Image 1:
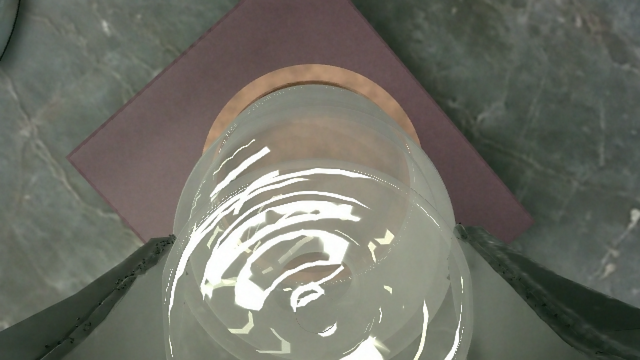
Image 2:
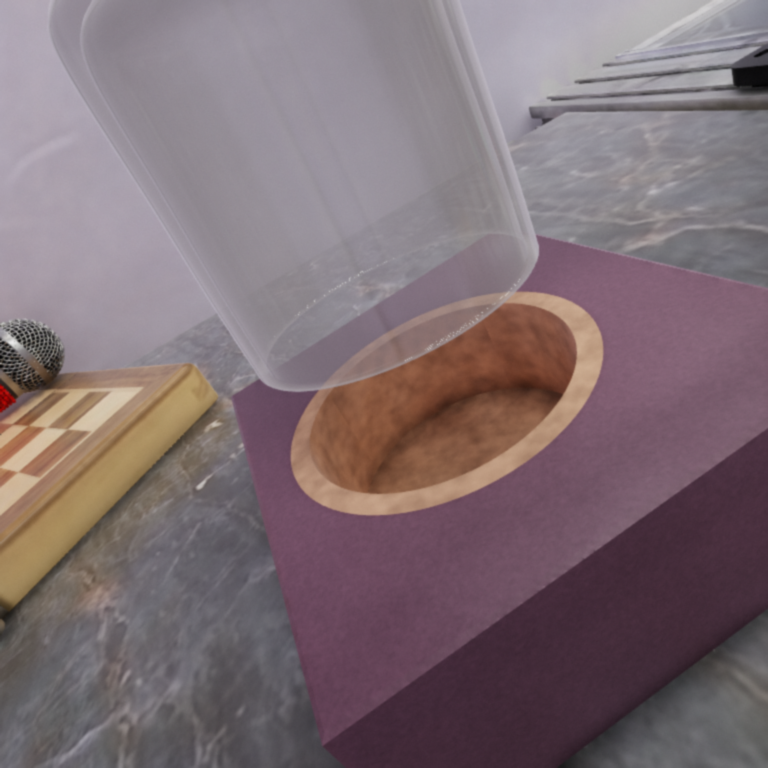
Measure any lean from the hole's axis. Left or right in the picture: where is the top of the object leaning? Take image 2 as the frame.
Right
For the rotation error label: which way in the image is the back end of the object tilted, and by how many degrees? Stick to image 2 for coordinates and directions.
Right, 2.0°
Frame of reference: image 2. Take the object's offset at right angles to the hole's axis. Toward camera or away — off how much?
0.7 mm away from the camera.
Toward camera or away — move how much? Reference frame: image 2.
0.7 mm toward the camera.
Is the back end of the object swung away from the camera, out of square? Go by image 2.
Yes
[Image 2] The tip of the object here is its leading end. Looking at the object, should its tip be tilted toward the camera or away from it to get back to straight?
away
